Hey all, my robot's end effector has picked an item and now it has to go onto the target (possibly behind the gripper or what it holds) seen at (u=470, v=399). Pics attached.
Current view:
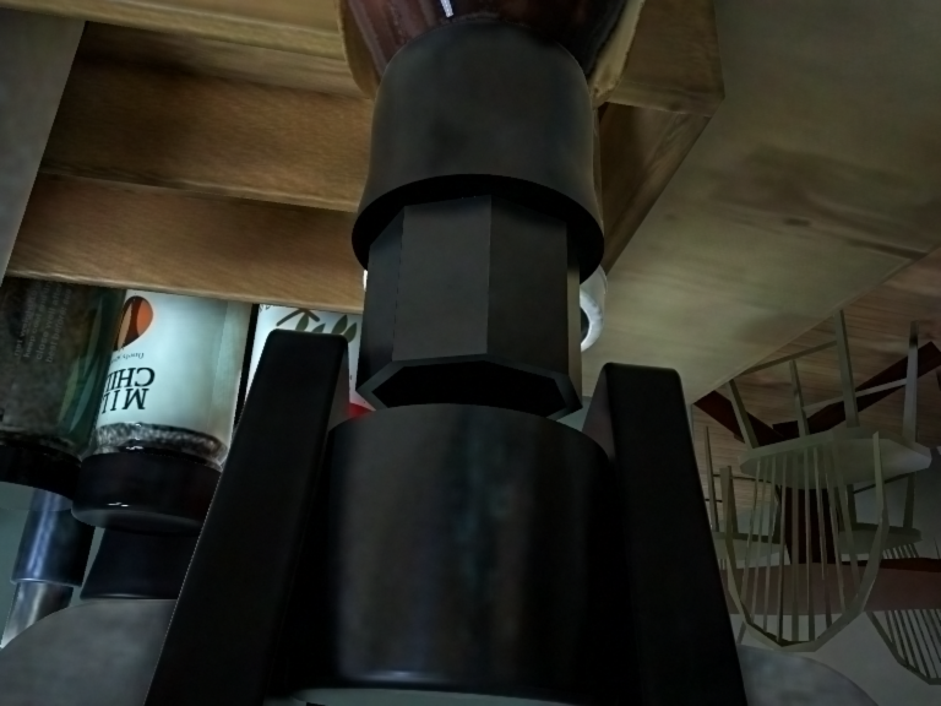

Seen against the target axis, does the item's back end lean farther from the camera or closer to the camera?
Closer
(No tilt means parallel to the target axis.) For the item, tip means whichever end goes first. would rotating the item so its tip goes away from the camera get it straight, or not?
no
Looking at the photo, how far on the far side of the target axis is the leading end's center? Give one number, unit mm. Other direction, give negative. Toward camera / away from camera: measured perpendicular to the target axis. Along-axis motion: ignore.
-0.6
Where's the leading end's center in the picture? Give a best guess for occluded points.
[464, 463]
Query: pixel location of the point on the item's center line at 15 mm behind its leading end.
[453, 637]
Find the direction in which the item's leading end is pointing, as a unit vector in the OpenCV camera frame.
[0.06, -0.88, 0.47]
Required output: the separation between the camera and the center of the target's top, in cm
7.5 cm
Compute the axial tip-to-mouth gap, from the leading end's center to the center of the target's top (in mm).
6.5 mm
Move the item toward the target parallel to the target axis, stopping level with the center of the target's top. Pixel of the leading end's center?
[467, 397]
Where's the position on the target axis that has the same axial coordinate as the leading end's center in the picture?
[467, 465]
